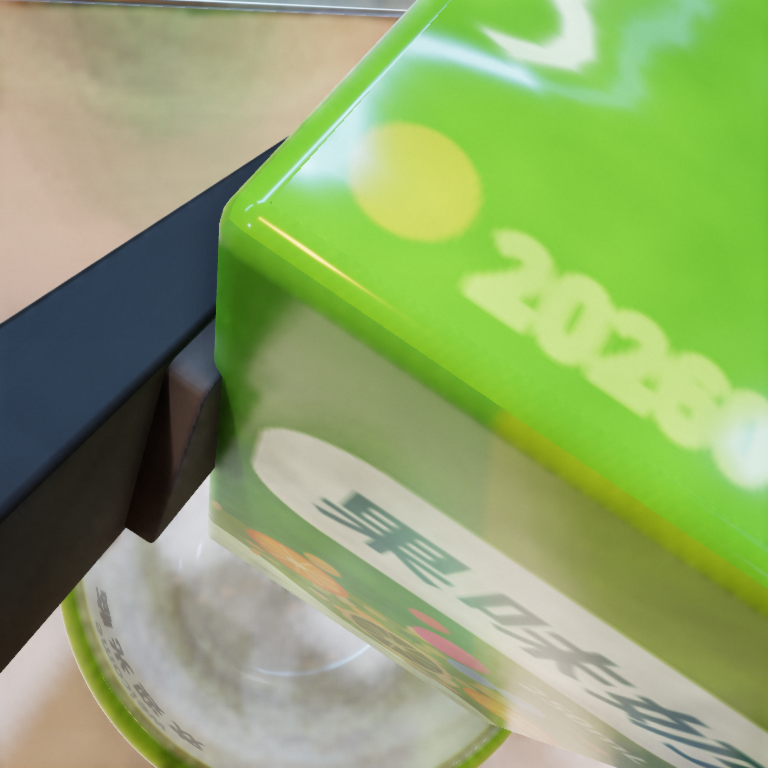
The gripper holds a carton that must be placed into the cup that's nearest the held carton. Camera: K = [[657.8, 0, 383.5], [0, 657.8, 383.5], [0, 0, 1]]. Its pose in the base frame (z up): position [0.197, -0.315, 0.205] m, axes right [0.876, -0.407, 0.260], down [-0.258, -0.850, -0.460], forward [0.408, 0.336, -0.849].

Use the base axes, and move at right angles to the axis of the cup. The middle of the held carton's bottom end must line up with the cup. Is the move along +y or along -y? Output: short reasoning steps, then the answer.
Move right ≈ -10.9 mm, along [0.91, -0.42, 0.00]
Move down in the image ≈ -6.0 mm, along [-0.42, -0.91, 0.00]
y: -10.9 × -0.42 + -6.0 × -0.91 = 10.0 mm
Answer: +y
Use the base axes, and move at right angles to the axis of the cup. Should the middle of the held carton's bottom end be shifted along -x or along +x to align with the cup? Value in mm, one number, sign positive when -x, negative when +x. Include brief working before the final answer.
Move right ≈ -10.9 mm, along [0.91, -0.42, 0.00]
Move down in the image ≈ -6.0 mm, along [-0.42, -0.91, 0.00]
x: -10.9 × 0.91 + -6.0 × -0.42 = -7.4 mm
Answer: +7.4
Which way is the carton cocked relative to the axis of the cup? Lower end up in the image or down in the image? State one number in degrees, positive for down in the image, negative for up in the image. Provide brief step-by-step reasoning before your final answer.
Lower end at [400, 536]
50 mm back along its center line: [502, 490]
If it were straight, that would be at [502, 440]
The difference has a component of 49.3 px down in the image
At about 6.94 px/mm, that's 49.3 / 6.94 = 7.1 mm
Its upper end leans asin(7.1 / 50) = 8° that way, so its lower end points up in the image
Answer: -8
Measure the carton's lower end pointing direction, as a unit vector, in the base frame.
[0.07, 0.12, -0.99]
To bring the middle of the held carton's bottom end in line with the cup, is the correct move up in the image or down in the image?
up
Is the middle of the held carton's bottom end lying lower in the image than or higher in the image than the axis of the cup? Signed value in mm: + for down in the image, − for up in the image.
+6.0
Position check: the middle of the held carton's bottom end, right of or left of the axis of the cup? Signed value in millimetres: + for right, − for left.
+10.9
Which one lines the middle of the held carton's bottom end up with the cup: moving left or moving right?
left
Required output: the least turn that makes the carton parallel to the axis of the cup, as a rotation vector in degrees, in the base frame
[-7, 4, 0]
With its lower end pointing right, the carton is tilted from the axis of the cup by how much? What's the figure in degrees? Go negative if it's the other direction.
+1
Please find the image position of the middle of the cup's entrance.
[340, 515]
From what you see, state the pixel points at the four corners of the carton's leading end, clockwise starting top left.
[323, 369], [571, 537], [487, 724], [203, 534]
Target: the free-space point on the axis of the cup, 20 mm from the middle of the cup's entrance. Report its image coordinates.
[361, 485]
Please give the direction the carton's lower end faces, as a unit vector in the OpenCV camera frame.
[-0.25, 0.33, 0.91]
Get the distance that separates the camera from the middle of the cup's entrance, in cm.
14.4 cm
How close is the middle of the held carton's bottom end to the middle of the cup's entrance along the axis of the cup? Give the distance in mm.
8.7 mm
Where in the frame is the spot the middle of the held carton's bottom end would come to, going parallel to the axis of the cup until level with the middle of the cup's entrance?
[389, 546]
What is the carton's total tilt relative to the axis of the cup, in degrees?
8
